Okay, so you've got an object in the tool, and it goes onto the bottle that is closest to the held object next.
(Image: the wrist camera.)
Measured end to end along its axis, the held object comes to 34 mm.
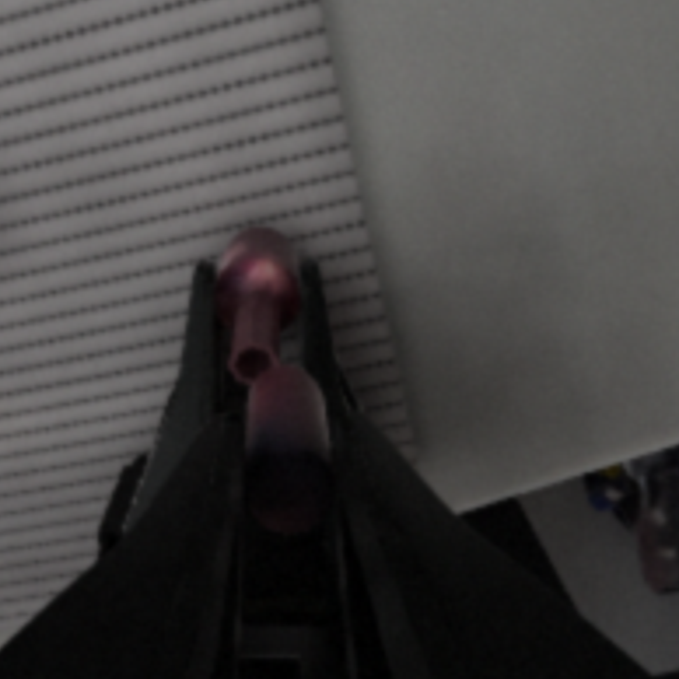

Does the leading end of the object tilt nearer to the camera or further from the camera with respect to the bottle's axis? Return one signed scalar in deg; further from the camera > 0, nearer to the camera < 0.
11
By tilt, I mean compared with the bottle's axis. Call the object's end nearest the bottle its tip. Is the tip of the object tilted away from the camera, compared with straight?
Yes
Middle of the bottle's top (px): [254, 364]
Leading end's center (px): [285, 399]
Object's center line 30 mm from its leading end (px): [289, 480]
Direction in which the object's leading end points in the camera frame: [0.03, -0.12, 0.99]
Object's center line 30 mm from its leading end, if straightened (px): [288, 511]
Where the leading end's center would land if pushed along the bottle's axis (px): [284, 361]
